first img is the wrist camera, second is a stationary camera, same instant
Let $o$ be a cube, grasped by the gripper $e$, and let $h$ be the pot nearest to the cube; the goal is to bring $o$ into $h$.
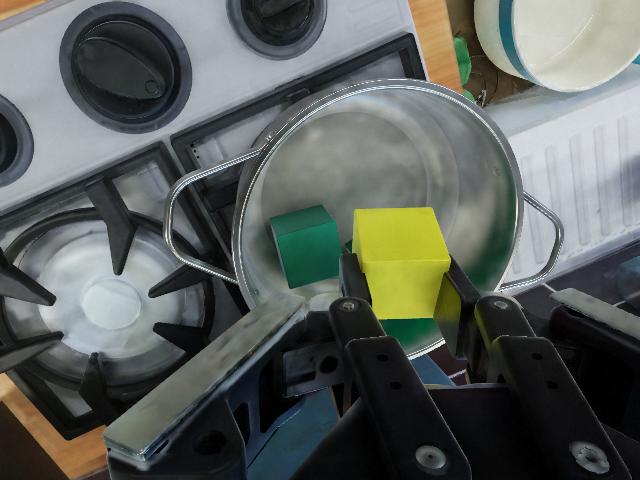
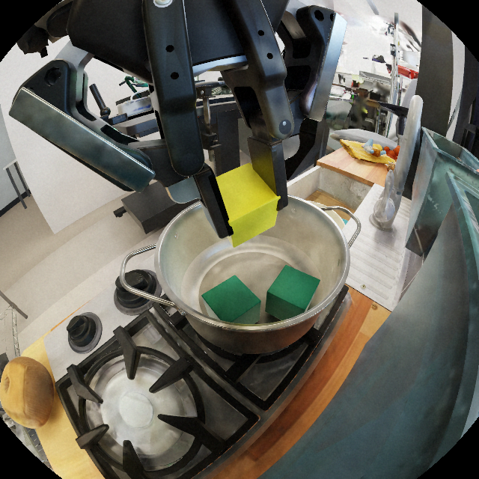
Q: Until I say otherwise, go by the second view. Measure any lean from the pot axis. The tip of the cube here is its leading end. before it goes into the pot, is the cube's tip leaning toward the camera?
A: no
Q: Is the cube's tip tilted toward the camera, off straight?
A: No.
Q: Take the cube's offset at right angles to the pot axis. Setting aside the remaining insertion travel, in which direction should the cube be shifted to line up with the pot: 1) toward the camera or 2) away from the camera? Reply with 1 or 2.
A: 1
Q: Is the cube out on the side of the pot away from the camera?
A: Yes
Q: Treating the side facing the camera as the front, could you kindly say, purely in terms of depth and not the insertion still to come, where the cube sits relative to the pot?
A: Behind it
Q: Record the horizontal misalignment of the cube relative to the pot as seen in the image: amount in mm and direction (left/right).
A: 5.6 mm left
